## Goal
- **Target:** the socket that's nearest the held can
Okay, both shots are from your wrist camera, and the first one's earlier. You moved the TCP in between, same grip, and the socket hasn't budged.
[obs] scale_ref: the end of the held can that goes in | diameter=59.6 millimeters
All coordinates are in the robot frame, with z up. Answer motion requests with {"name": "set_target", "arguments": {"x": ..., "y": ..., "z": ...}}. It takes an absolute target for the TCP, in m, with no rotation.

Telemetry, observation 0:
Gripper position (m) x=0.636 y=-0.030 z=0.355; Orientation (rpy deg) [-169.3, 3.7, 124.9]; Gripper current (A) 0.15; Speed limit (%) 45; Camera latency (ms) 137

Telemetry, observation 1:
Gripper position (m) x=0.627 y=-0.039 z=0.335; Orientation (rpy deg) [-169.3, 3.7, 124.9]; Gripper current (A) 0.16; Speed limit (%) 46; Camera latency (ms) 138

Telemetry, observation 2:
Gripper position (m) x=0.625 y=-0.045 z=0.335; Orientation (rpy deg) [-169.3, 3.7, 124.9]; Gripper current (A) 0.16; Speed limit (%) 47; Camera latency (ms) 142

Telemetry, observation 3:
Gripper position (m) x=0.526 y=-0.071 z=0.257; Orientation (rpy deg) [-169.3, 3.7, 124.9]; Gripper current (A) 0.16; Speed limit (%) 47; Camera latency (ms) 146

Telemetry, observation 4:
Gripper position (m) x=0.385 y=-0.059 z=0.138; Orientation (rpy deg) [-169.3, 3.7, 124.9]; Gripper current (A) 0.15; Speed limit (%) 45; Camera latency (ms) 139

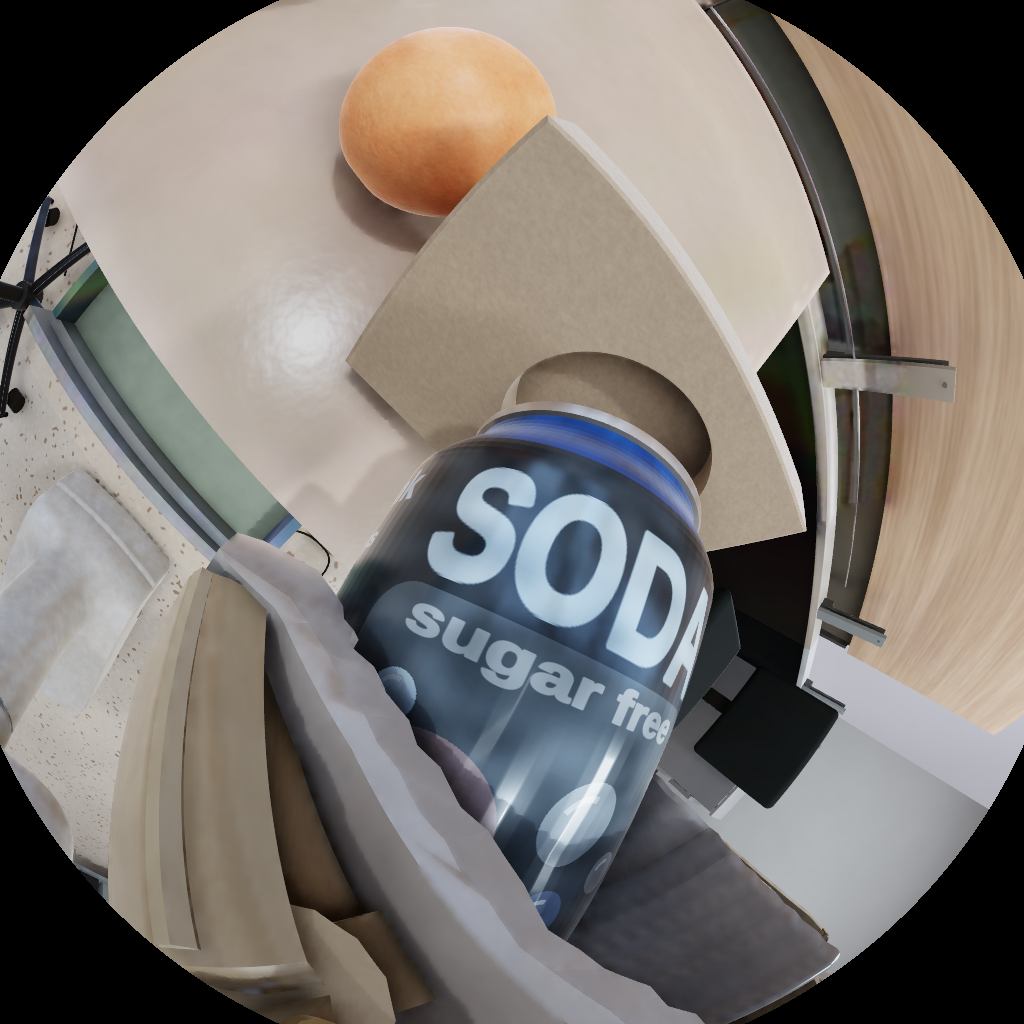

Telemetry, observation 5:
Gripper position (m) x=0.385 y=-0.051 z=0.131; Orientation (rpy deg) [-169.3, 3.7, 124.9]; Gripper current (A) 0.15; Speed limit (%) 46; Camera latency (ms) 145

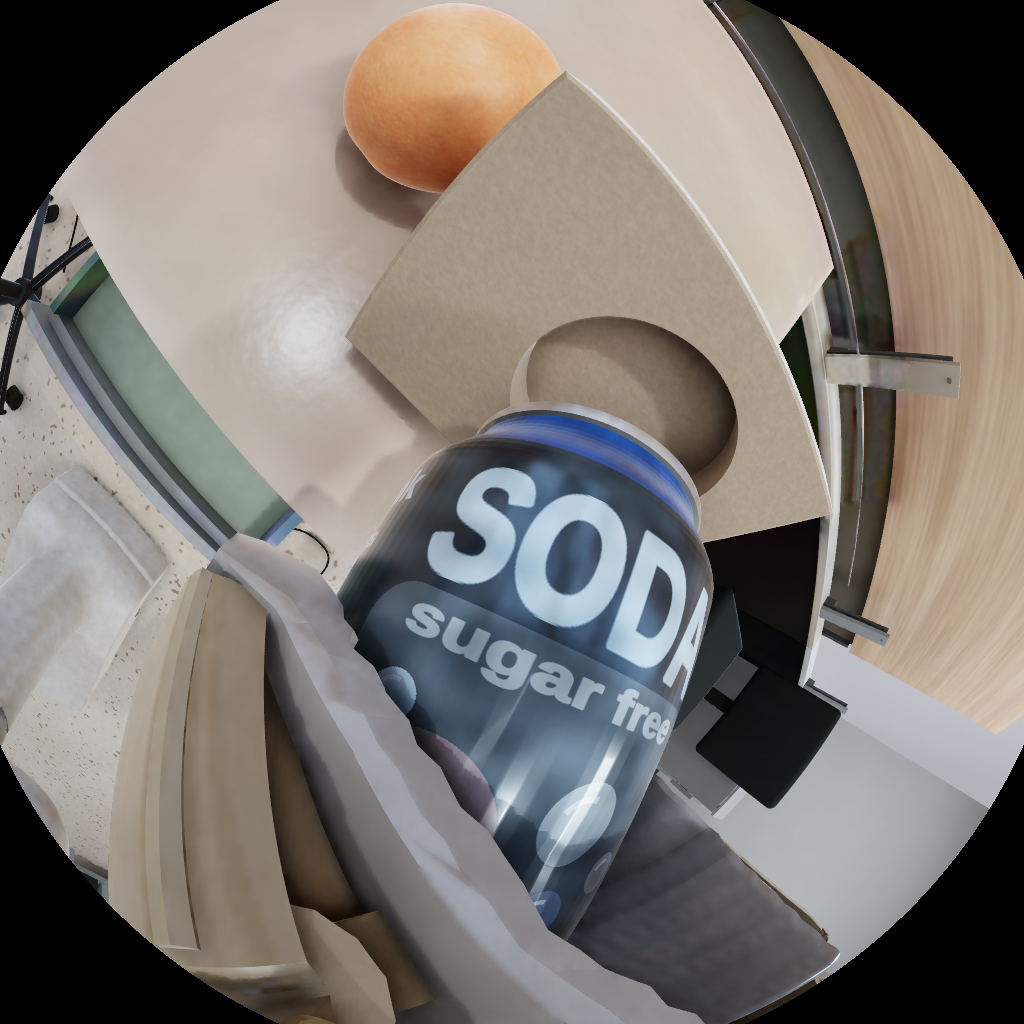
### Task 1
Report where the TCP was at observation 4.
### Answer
x=0.385 y=-0.059 z=0.138
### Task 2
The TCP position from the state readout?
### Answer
x=0.385 y=-0.051 z=0.131
